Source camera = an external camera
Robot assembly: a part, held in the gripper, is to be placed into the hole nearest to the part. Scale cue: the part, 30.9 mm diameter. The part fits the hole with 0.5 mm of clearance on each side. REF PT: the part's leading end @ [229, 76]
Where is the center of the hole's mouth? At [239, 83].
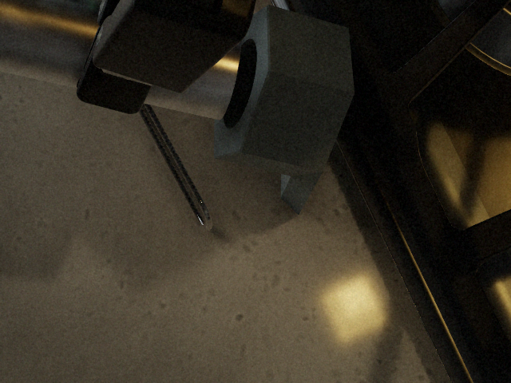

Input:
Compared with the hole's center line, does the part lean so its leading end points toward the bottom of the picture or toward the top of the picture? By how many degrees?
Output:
Up, 1°
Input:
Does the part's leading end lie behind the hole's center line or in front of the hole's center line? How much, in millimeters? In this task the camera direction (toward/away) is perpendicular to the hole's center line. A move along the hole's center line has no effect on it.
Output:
Behind, 1.3 mm
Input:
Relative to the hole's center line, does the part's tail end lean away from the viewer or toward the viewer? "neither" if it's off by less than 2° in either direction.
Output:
Away
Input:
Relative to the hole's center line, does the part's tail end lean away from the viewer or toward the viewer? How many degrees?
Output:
Away, 6°
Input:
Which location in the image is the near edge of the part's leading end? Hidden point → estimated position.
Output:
[236, 78]
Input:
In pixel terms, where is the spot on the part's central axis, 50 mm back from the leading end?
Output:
[85, 42]
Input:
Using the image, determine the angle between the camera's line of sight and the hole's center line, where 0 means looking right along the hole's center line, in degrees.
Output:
74°
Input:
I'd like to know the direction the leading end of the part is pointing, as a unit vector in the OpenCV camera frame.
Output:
[0.96, 0.20, 0.21]
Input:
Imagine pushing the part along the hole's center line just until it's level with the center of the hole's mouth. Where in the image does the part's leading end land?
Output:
[239, 79]
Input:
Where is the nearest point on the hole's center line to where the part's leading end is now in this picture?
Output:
[229, 81]
